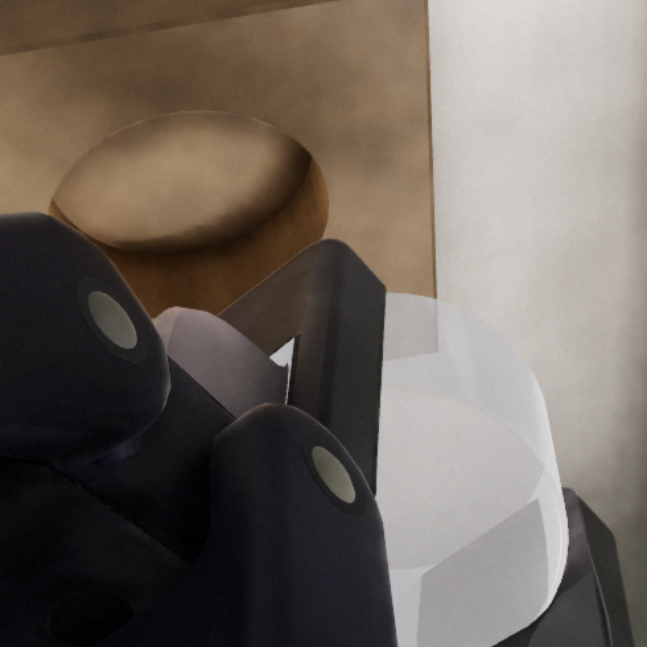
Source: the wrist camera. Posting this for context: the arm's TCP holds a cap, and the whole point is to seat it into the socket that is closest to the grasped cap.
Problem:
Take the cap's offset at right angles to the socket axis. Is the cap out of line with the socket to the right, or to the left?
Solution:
right
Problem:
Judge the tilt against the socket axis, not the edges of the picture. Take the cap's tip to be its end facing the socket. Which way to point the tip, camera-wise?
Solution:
Toward the camera.
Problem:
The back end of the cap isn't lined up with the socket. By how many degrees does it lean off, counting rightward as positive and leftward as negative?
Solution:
-8.9°
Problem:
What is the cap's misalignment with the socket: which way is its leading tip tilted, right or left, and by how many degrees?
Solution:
Right, 8.9 degrees
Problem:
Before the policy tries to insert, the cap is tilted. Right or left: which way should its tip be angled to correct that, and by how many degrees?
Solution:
Left, 8.9 degrees
